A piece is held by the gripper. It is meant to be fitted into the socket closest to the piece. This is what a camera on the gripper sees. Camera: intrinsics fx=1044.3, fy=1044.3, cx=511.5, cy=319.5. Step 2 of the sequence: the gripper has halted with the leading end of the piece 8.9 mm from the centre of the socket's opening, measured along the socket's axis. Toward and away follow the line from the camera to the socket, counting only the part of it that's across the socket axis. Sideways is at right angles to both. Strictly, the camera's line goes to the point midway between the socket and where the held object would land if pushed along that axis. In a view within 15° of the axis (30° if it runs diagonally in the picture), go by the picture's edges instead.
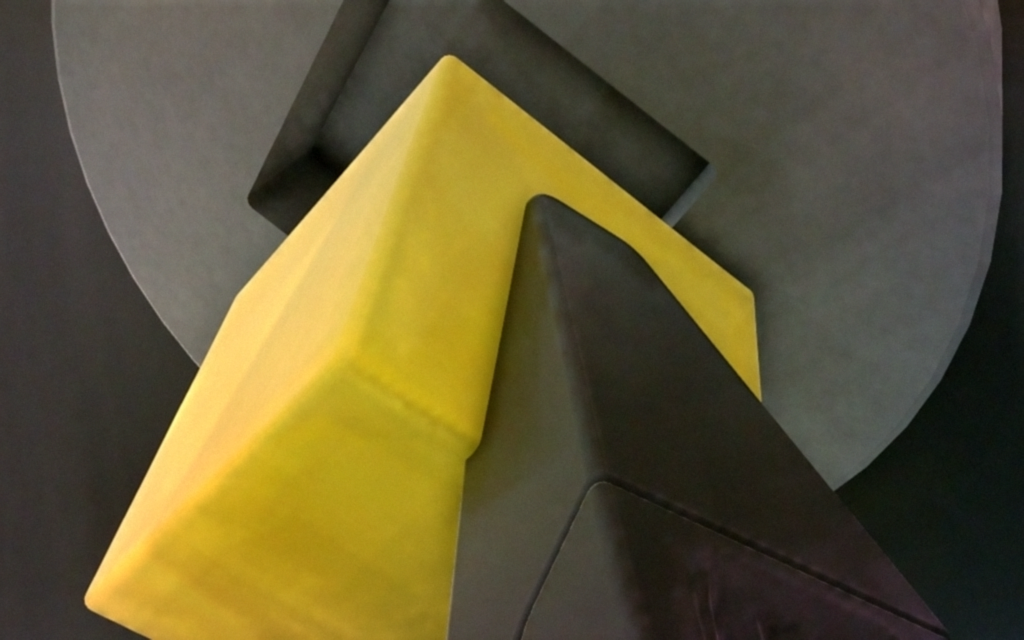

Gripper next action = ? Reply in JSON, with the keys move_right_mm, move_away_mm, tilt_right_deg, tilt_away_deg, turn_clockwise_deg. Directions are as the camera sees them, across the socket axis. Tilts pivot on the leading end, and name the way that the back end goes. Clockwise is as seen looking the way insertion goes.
{"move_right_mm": -8.5, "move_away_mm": -0.3, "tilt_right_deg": -16, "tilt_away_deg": 1, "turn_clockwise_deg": -9}

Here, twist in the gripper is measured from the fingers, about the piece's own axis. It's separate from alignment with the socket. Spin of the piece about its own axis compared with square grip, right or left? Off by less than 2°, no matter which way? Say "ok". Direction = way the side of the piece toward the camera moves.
ok
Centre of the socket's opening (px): (457, 188)
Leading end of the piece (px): (486, 291)
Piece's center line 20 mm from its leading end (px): (449, 455)
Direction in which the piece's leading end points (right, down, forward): [0.12, -0.66, 0.74]
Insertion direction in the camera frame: [0.36, -0.51, 0.78]
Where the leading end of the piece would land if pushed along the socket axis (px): (520, 247)
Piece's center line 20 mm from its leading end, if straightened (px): (387, 417)
